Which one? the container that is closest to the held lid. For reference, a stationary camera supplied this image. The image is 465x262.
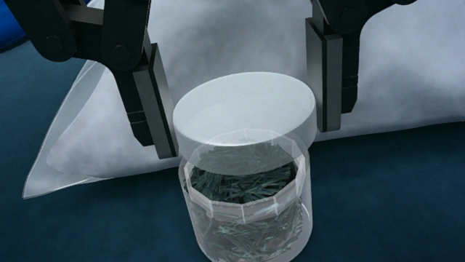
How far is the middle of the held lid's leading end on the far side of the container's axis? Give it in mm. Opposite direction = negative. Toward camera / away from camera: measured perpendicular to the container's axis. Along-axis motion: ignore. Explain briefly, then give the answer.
Bottom at [246, 130], container at [243, 162]
Gap along the axis ≈ 10.7 mm
Pushed straight on, it lands at [249, 151]
Its miss has a component of 10.1 px further from the camera
Scale that way ≈ 1.55 px/mm
Offset = 10.1 / 1.55 = 6.5 mm
Answer: +6.5
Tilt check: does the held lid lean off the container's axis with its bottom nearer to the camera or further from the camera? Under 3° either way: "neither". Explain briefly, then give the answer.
Bottom at [246, 130]
10 mm back along its center line: [243, 108]
If it were straight, that would be at [243, 108]
The difference has a component of 0.2 px further from the camera
At about 1.38 px/mm, that's 0.2 / 1.38 = 0.1 mm
Its rear end leans asin(0.1 / 10) = 1° that way, so its bottom points nearer to the camera
Answer: neither
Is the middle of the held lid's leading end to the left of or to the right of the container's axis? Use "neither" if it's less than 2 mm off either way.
right
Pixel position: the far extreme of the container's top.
[238, 129]
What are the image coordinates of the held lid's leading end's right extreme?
[314, 119]
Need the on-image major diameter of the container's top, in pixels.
120 px
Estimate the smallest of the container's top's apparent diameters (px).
75 px
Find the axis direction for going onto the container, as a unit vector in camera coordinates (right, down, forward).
[0.14, 0.81, 0.56]
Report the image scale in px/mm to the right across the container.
2.5
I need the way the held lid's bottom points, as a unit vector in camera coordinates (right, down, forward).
[0.14, 0.82, 0.55]
